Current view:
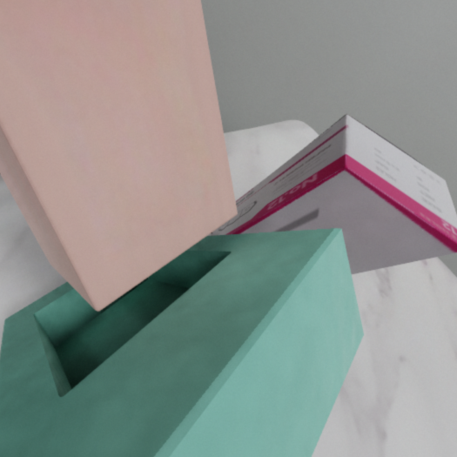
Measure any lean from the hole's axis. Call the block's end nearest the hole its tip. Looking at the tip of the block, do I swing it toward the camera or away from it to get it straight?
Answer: Toward

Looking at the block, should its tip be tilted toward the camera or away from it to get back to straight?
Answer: toward

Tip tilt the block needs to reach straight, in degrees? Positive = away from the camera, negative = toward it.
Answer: -7.4°

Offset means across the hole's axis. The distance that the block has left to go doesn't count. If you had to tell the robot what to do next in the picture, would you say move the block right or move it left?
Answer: I'd say move it left.

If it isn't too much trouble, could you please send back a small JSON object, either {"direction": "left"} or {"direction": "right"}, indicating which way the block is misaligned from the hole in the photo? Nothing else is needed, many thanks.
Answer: {"direction": "right"}

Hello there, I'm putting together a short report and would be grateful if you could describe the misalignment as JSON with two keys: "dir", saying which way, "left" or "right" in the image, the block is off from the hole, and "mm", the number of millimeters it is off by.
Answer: {"dir": "right", "mm": 13}

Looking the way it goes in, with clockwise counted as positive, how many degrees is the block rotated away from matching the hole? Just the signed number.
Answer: +1.9

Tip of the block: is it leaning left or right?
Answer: Left.

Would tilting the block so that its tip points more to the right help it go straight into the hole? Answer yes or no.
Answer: yes

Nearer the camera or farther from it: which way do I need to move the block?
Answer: Nearer the camera.

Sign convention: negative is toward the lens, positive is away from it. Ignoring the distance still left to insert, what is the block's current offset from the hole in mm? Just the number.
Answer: 9

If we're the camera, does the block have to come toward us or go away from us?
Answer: toward us
